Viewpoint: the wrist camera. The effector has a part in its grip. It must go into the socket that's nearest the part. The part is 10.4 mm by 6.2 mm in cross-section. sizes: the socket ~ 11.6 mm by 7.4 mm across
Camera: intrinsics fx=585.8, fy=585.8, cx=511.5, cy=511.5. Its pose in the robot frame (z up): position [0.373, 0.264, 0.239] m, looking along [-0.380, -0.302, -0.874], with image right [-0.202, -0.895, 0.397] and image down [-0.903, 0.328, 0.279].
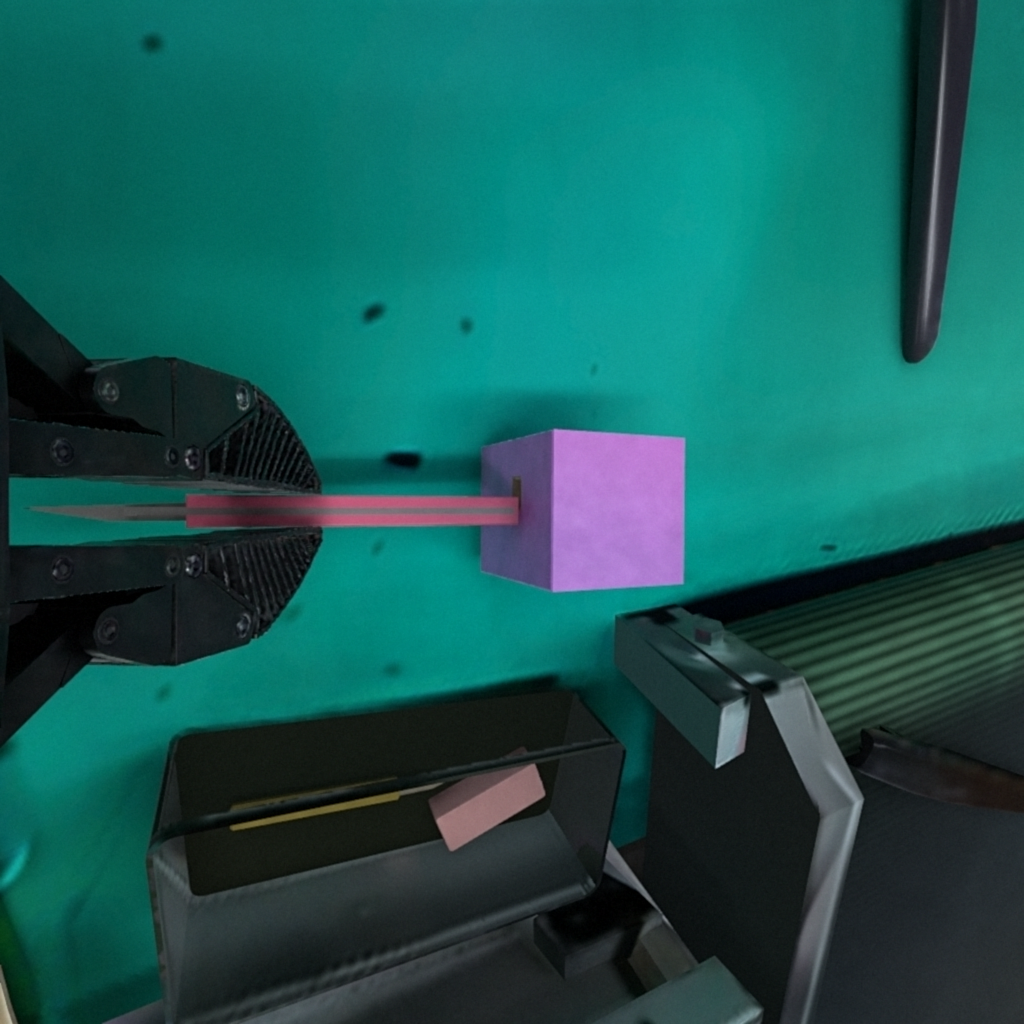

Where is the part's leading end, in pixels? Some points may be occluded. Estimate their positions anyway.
[516, 510]
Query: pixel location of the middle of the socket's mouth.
[516, 493]
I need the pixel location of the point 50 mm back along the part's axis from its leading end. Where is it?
[382, 510]
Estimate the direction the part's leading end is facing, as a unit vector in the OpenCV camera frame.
[0.93, 0.00, 0.36]
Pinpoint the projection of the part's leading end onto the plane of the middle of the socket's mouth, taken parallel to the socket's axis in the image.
[519, 510]
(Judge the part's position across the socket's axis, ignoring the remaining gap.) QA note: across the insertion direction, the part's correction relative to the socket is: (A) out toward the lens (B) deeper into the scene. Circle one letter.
B
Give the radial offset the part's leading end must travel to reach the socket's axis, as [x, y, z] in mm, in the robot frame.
[5.2, -1.9, -4.0]
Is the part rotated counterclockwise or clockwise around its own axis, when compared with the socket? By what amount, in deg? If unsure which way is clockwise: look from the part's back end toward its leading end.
Clockwise, 1°
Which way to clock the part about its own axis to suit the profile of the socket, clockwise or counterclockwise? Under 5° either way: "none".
none
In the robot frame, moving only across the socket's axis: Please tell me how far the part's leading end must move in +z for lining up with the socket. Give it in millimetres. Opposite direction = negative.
-4.0
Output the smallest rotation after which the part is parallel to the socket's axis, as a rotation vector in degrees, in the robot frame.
[3, -1, -1]
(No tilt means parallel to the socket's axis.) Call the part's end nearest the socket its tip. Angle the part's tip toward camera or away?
away
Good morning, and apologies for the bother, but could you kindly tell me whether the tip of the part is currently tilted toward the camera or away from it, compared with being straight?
Toward
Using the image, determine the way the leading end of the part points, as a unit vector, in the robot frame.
[-0.32, -0.94, 0.05]
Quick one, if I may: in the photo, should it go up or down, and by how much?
Up, 6.4 mm
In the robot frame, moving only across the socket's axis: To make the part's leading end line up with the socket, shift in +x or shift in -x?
+x
